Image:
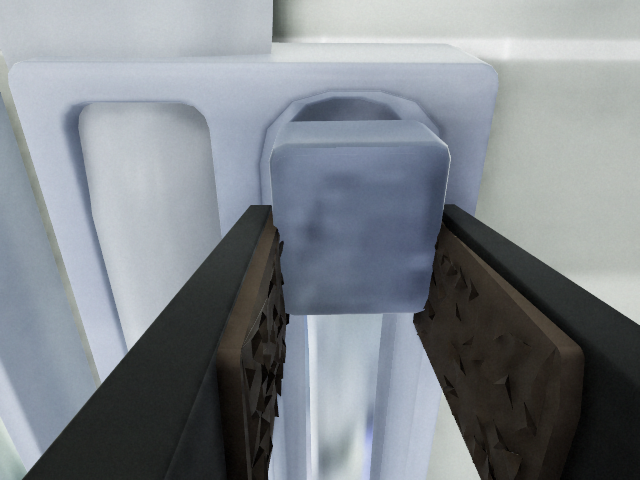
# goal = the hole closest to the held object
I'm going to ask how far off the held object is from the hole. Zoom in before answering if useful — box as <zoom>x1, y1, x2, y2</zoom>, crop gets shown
<zoom>150, 10, 490, 350</zoom>
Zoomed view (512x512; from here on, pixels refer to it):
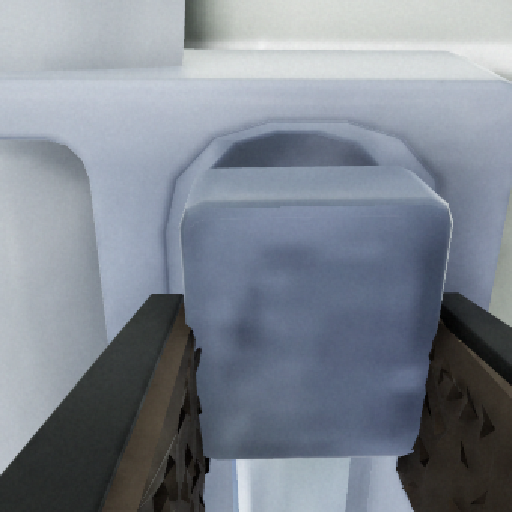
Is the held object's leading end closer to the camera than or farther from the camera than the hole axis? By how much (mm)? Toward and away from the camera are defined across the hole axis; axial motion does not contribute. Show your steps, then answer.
Leading end at [300, 285], hole at [302, 287]
Gap along the axis ≈ 3.5 mm
Pushed straight in, it lands at [298, 277]
Its miss has a component of 10.6 px closer to the camera
Scale that way ≈ 6.77 px/mm
Offset = 10.6 / 6.77 = 1.6 mm
So: Closer, 1.6 mm
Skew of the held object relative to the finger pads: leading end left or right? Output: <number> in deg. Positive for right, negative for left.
0
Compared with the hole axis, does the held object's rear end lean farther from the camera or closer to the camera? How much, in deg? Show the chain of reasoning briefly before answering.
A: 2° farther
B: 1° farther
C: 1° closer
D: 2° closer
If it were straight, the held object would be seen about 21° from end-on
It's seen about 23° from end-on
Its rear end leans 23 - 21 = 2° farther from the camera, so its leading end points closer to the camera
So: A
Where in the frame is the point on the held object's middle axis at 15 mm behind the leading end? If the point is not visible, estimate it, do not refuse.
[311, 338]
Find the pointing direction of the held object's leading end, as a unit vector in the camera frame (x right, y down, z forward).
[-0.02, -0.48, 0.88]
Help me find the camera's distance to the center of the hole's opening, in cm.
8.6 cm
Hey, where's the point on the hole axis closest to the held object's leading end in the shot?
[304, 296]
